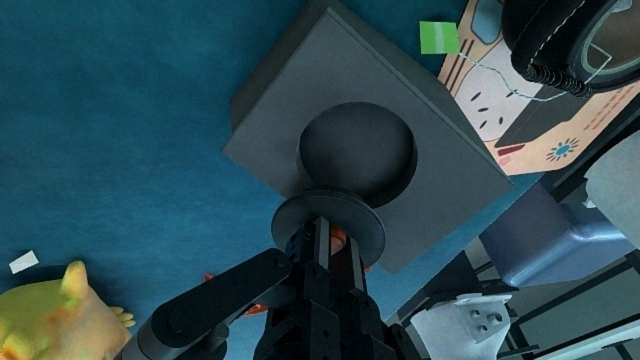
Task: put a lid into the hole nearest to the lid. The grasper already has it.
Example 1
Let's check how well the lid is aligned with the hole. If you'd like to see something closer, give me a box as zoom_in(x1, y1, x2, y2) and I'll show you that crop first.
zoom_in(110, 40, 430, 360)
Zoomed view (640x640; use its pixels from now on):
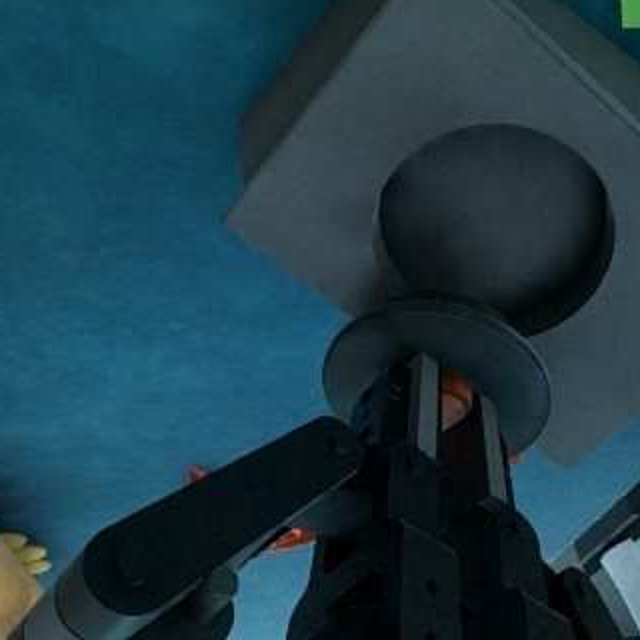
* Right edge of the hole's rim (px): [614, 246]
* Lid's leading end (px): [441, 357]
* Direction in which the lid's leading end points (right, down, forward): [0.17, -0.59, 0.79]
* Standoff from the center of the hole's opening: 9.5 mm
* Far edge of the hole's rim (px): [486, 342]
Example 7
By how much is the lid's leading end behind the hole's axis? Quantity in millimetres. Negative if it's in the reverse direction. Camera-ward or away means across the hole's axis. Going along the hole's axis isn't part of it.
32.7
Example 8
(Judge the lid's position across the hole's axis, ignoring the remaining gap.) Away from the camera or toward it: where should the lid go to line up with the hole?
Toward it
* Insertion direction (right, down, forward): [0.08, -0.49, 0.87]
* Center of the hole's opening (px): [491, 242]
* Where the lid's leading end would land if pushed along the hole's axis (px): [443, 339]
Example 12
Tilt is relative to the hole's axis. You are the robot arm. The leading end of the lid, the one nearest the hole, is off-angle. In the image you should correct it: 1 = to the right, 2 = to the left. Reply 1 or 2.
2
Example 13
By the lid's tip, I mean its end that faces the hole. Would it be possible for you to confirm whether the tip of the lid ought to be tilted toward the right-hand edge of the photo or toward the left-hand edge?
It ought to be tilted toward the left-hand edge.
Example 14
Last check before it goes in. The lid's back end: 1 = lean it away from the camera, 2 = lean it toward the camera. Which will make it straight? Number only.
2
